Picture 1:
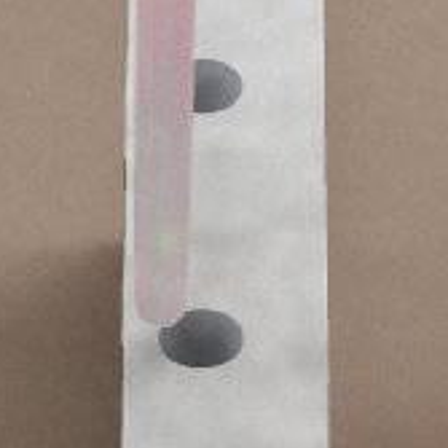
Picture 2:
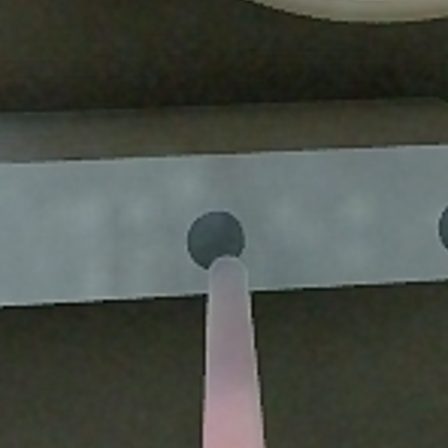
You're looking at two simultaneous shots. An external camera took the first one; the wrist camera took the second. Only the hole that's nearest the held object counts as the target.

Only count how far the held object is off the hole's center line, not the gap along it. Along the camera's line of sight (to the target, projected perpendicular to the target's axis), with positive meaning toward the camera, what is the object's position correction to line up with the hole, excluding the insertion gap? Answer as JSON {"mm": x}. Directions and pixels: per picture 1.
{"mm": -0.8}

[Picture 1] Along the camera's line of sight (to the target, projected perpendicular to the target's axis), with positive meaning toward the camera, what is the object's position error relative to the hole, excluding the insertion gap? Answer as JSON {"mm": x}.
{"mm": 0.8}

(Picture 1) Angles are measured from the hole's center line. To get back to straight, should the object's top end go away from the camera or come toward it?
Toward

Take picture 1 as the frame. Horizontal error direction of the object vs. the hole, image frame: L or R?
L
